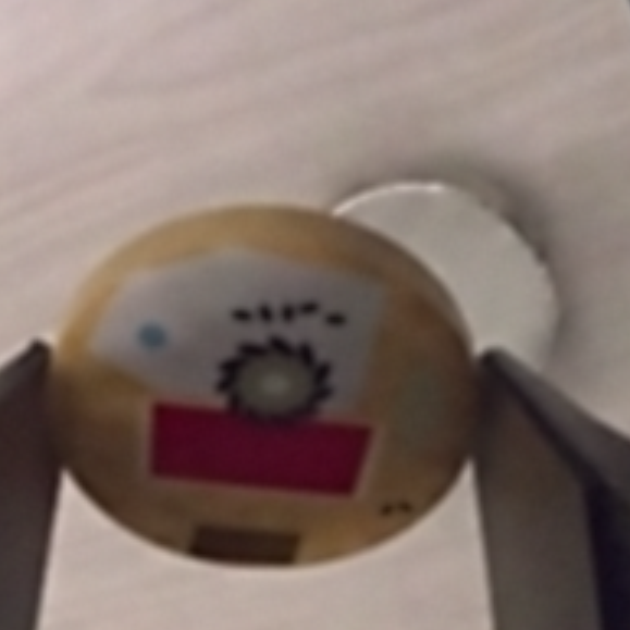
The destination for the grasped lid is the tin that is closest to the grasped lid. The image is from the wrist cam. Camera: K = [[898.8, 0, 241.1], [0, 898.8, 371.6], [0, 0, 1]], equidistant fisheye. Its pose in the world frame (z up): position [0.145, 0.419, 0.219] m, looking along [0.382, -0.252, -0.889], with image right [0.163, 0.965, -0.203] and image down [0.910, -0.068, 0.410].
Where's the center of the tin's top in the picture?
(418, 320)

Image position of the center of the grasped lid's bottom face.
(263, 393)

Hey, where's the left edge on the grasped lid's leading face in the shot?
(52, 371)

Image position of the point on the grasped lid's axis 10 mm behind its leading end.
(262, 435)

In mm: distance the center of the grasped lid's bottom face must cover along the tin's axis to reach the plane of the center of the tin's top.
69.9 mm

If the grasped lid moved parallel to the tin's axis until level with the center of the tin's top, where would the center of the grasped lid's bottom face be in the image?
(317, 265)

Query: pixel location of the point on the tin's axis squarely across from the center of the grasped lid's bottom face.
(407, 470)

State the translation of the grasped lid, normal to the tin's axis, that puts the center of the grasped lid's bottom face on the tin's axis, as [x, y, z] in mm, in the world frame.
[15.8, 22.3, 0.0]

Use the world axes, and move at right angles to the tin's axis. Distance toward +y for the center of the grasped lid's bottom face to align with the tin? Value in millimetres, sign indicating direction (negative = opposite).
22.3

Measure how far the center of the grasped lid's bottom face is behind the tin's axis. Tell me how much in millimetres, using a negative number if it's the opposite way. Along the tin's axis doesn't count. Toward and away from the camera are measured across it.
-7.9

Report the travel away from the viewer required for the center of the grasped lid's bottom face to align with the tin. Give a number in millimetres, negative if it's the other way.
7.9

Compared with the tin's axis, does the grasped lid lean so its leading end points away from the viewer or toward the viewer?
toward

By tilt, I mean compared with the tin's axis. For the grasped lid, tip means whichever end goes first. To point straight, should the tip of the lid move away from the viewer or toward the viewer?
away

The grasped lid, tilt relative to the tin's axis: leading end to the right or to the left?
left

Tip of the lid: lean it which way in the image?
Right

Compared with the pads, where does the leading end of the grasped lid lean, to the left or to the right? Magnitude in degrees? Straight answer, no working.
right, 0.3 deg

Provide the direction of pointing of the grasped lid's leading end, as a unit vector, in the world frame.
[-0.26, -0.11, -0.96]
